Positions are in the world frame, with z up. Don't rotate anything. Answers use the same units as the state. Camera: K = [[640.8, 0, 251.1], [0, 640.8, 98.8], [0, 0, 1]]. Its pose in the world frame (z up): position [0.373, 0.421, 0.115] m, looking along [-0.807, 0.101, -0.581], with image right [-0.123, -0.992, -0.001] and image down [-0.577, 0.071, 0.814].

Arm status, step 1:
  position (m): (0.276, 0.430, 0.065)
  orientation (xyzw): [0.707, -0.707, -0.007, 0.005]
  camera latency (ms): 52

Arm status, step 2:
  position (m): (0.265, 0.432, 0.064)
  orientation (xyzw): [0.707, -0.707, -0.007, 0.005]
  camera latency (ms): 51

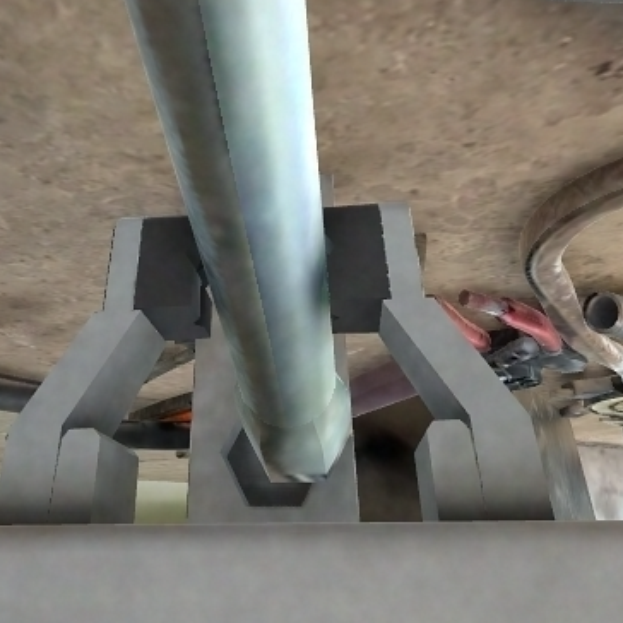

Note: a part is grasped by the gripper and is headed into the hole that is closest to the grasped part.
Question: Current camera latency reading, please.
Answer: 51 ms
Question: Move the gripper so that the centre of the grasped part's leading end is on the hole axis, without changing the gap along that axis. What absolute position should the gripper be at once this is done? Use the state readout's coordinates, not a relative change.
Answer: (0.265, 0.441, 0.065)
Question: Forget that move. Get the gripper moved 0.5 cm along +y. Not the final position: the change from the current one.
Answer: (0.000, 0.005, 0.000)
